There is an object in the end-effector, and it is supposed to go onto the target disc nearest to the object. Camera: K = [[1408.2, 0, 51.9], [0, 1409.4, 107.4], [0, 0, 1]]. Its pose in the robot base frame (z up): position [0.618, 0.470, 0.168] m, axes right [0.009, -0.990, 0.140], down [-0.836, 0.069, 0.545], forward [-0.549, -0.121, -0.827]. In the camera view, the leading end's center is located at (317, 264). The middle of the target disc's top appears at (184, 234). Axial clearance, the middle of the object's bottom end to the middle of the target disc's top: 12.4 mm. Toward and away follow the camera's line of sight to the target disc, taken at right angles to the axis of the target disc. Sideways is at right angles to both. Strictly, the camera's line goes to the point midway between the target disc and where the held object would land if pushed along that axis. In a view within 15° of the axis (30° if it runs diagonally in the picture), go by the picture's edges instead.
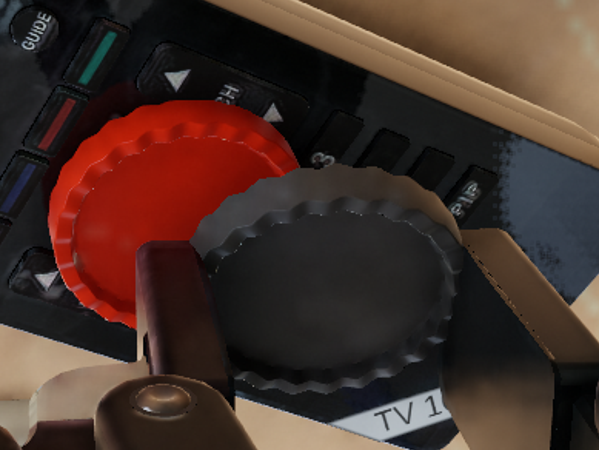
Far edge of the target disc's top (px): (223, 322)
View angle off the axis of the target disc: 41°
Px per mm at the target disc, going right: 8.0
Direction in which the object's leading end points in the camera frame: [-0.02, -0.65, 0.76]
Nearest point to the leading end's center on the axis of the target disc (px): (207, 299)
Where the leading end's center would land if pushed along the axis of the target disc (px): (288, 200)
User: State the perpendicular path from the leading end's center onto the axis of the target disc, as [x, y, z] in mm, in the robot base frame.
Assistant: [-4.0, 13.0, 0.0]
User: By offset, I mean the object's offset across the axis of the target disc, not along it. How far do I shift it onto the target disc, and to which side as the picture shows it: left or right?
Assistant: 14 mm to the left
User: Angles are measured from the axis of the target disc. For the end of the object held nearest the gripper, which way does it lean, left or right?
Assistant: left
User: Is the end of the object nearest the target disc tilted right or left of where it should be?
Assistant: right
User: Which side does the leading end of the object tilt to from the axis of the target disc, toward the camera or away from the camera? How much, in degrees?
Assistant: 4° toward
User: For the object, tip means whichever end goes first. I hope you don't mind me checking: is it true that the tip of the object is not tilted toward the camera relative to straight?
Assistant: No
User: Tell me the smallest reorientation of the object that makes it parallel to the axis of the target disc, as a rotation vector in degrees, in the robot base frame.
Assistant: [7, 7, 0]
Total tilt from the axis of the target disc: 10°
